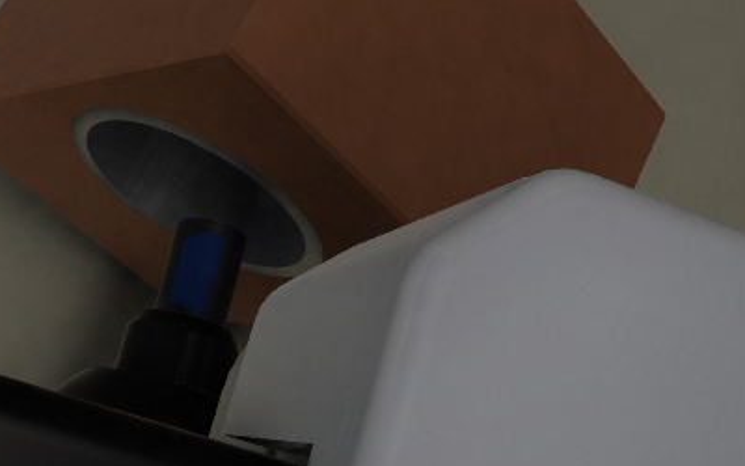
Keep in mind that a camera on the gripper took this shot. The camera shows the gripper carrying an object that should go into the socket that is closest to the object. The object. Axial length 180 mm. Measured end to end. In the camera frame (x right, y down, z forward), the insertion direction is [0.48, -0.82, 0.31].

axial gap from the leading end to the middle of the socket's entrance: 3.0 mm
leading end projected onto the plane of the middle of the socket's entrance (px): [222, 213]
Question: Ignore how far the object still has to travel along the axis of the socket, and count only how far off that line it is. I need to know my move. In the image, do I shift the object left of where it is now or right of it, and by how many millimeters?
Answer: Left of it, 4.8 mm
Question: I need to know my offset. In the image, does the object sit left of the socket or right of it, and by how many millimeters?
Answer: Right of it, 4.8 mm
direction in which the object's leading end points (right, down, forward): [0.26, -0.92, 0.28]
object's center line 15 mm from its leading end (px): [186, 328]
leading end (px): [212, 230]
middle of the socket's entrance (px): [193, 197]
